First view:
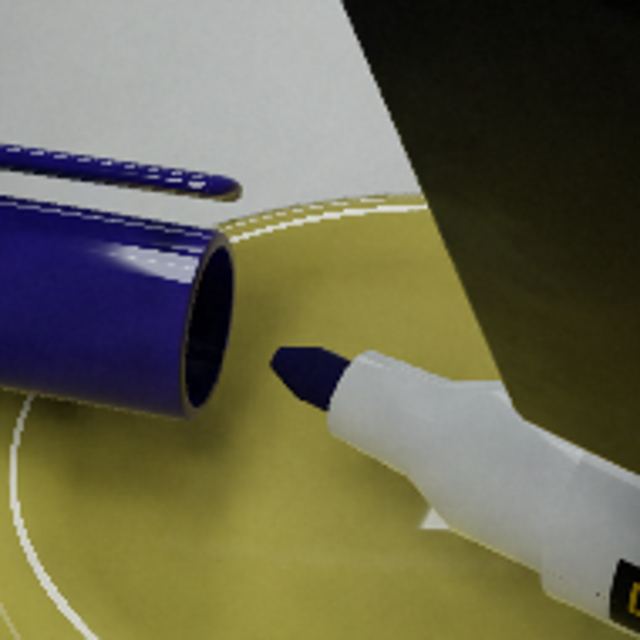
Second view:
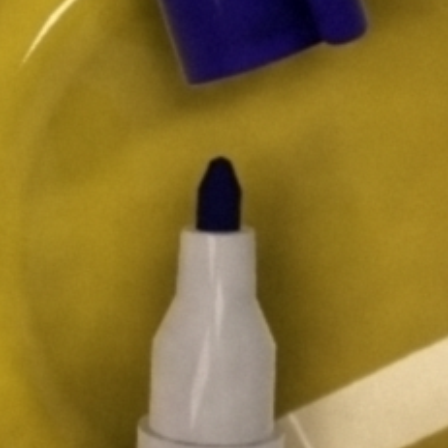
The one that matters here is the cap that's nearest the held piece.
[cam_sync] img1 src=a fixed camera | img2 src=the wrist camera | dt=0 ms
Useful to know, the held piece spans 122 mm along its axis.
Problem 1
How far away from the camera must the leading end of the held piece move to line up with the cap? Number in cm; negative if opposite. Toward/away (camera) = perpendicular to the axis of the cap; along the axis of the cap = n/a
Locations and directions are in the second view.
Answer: 0.53
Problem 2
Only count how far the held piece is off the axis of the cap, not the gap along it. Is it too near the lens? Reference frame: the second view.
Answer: Yes
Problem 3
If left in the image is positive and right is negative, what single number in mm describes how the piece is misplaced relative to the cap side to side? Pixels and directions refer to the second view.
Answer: +6.6 mm
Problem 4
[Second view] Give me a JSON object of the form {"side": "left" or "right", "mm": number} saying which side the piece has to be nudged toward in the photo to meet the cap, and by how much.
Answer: {"side": "right", "mm": 6.6}
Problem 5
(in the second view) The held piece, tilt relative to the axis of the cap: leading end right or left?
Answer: Right
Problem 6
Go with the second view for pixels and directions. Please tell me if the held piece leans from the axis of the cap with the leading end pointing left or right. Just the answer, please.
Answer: Right
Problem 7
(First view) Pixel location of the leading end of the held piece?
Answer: x=272, y=355
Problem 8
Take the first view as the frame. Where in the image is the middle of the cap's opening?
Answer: x=209, y=327
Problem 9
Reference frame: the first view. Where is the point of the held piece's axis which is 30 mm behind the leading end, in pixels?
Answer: x=609, y=512
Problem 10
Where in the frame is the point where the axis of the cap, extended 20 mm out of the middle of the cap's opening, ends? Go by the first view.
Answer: x=453, y=369
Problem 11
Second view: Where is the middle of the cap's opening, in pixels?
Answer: x=261, y=61
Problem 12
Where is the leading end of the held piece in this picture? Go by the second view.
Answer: x=220, y=155
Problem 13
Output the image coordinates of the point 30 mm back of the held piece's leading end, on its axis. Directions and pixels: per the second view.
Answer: x=209, y=440
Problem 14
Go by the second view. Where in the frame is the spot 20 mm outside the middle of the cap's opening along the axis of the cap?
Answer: x=320, y=243
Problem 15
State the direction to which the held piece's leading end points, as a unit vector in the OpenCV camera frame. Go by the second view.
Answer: [-0.01, -0.98, -0.22]
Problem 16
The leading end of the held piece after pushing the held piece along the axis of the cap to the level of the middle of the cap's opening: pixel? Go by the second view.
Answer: x=198, y=87
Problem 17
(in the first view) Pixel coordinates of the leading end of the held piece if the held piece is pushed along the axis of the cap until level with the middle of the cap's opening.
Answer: x=180, y=340
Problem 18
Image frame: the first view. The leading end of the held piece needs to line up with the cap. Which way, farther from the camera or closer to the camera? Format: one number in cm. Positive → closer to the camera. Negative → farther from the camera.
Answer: -0.84
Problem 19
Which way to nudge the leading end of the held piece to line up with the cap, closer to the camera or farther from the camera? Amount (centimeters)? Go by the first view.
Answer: Farther, 0.84 cm
